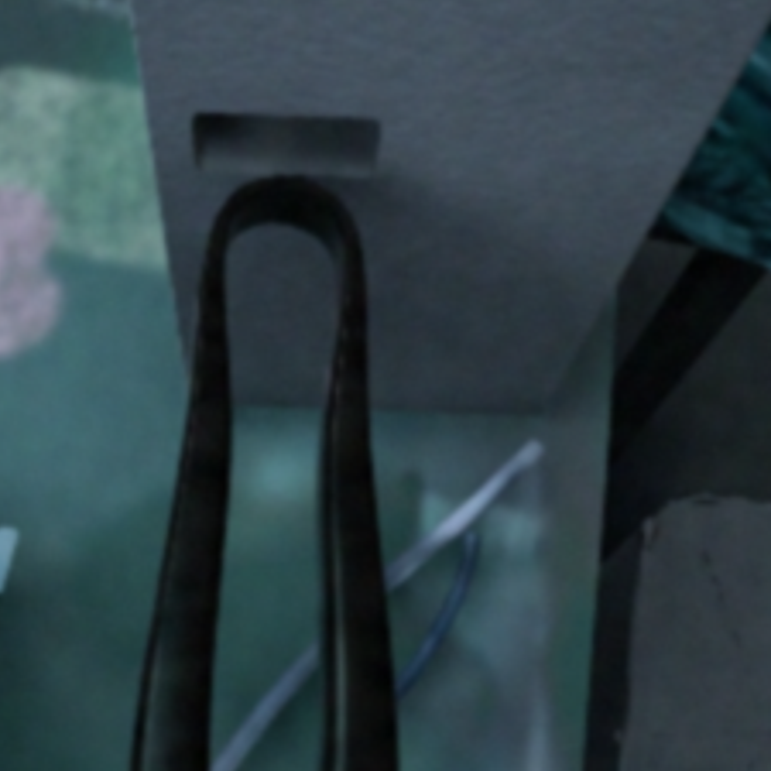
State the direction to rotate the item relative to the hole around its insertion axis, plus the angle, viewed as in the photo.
counterclockwise, 6°

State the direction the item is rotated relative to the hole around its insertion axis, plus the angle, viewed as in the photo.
clockwise, 6°
